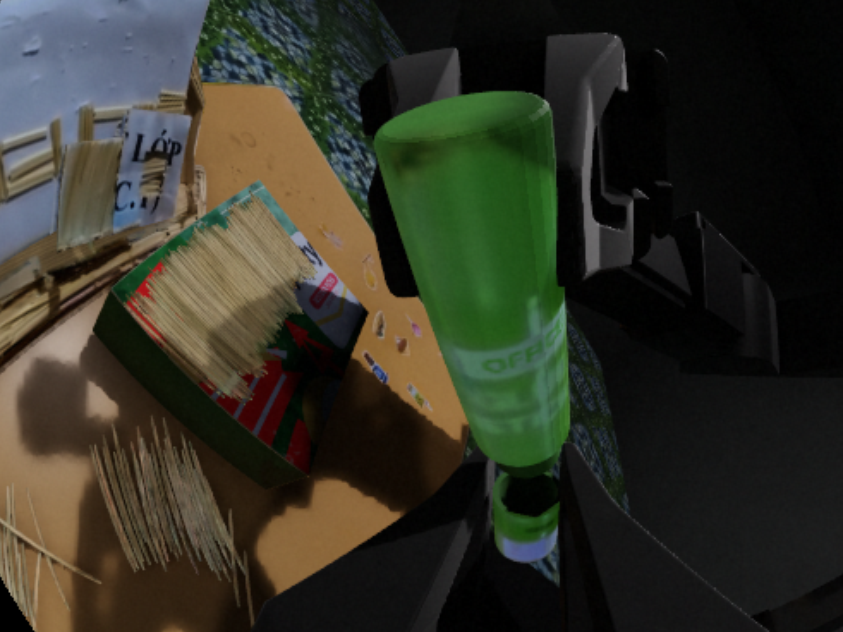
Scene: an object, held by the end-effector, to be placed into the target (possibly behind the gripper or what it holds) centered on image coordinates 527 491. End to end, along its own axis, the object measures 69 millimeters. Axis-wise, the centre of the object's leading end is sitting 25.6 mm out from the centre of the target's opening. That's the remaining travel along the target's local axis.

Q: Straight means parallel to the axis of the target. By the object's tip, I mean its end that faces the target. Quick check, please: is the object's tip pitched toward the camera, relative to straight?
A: No
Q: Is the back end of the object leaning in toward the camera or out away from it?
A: toward
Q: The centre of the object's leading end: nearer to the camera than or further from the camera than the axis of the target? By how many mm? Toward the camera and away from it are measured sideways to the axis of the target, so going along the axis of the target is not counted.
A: Nearer, 9 mm
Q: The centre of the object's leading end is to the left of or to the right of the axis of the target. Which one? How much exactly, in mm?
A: Left, 1 mm
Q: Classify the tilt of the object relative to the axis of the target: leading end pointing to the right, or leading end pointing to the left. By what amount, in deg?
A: Right, 6°
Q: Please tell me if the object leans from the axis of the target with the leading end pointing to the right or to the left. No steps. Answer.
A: Right
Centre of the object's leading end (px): [526, 447]
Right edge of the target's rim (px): [557, 491]
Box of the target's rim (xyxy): [497, 469, 557, 514]
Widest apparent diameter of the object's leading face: 69 px
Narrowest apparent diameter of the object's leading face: 59 px
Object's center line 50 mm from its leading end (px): [486, 254]
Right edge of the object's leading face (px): [561, 446]
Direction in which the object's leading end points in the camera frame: [0.11, 0.76, 0.64]
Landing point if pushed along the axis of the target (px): [524, 516]
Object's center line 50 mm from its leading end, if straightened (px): [532, 210]
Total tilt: 19°
